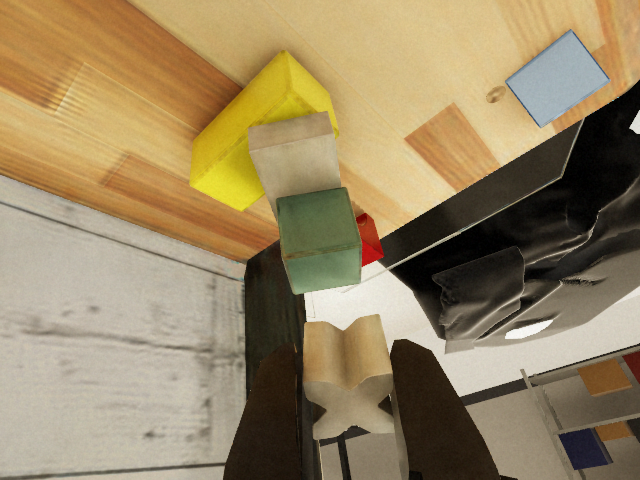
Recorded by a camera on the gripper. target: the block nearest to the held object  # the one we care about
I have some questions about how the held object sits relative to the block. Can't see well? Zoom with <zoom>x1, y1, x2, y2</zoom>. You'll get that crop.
<zoom>190, 220, 450, 480</zoom>
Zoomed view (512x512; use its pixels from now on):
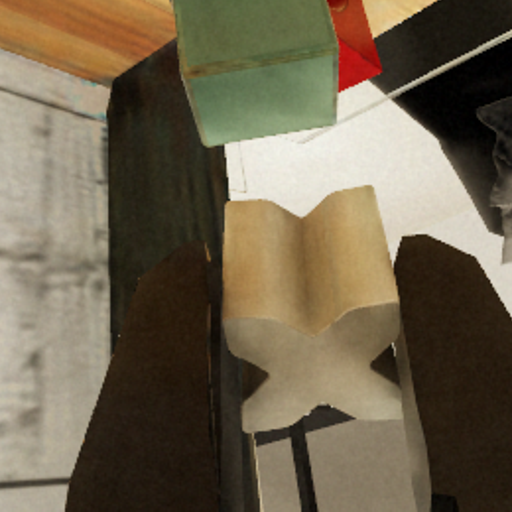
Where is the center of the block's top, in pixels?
x=266, y=103
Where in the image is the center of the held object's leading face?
x=305, y=247
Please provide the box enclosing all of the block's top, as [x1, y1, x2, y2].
[179, 48, 341, 150]
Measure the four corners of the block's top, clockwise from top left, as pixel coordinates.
x=179, y=75, x=341, y=48, x=338, y=127, x=203, y=150
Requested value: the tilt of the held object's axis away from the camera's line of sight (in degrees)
44
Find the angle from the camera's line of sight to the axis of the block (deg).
60
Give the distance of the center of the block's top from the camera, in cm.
14.1 cm
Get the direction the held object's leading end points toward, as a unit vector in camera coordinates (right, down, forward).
[-0.01, -0.46, 0.89]
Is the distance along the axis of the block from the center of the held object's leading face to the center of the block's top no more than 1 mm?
No
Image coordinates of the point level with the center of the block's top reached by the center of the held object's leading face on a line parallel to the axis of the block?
x=277, y=102
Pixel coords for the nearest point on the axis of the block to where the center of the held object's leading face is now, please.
x=292, y=249
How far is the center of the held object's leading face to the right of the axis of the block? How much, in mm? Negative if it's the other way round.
+2.2
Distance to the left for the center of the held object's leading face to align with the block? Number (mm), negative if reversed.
+2.2
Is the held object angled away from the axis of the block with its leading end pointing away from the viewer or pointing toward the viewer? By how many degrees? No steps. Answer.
28° away
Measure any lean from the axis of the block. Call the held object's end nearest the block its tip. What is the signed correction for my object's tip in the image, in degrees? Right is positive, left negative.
-4°
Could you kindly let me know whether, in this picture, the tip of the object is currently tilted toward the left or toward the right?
The tip is tilted toward the right.
